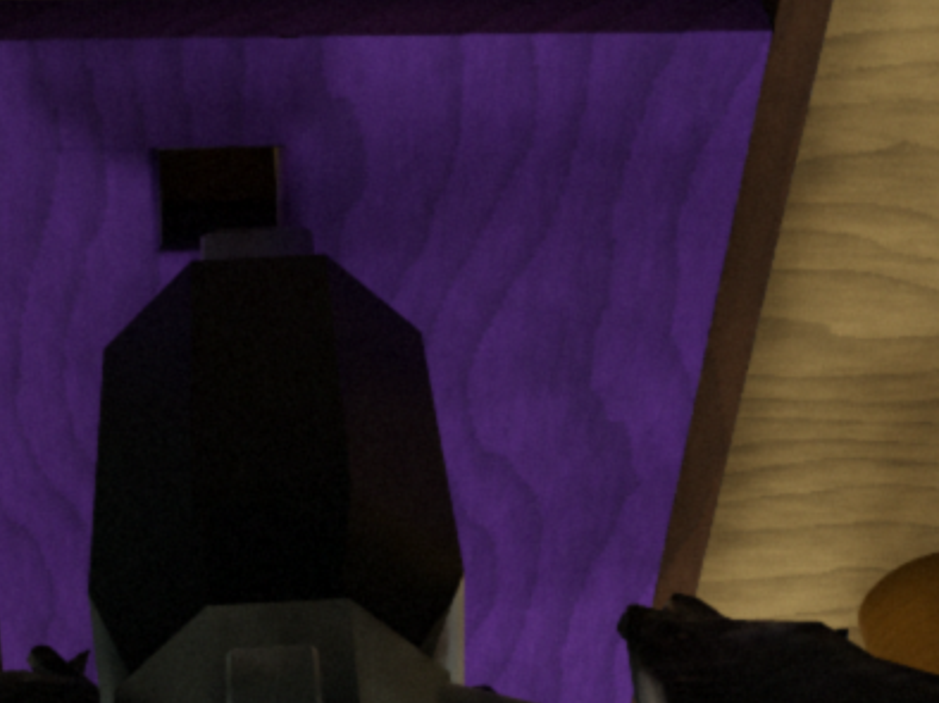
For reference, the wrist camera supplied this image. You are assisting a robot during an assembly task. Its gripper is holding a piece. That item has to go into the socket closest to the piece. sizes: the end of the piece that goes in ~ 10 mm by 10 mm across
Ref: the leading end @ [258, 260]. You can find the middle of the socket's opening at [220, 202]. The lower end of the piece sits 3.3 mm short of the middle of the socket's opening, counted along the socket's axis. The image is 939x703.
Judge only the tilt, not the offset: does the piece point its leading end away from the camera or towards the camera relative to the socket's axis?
Away
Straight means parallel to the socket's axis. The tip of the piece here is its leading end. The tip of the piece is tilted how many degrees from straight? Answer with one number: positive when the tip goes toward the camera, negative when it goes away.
-12.2°
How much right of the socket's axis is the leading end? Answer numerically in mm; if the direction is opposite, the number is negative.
3
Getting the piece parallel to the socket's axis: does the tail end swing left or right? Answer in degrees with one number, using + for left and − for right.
-0.8
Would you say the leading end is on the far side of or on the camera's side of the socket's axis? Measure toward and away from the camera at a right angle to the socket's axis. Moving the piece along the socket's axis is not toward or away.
Far side
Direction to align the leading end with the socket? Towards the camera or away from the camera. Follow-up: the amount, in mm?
Towards, 4 mm
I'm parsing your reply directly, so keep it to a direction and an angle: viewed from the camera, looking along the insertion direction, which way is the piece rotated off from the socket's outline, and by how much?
counterclockwise 3.2°
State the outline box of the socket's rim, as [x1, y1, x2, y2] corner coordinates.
[155, 150, 285, 253]
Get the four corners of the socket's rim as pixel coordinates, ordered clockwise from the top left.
[155, 152], [285, 150], [282, 251], [157, 253]
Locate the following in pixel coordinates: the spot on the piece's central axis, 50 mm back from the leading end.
[276, 577]
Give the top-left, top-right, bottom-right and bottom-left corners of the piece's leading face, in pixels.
[211, 223], [300, 218], [303, 297], [216, 302]
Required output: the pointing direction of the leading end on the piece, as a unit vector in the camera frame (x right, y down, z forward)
[-0.05, -0.55, 0.83]
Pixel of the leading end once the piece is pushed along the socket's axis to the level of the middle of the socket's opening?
[256, 237]
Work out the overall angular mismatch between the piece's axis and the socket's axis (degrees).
12.3°
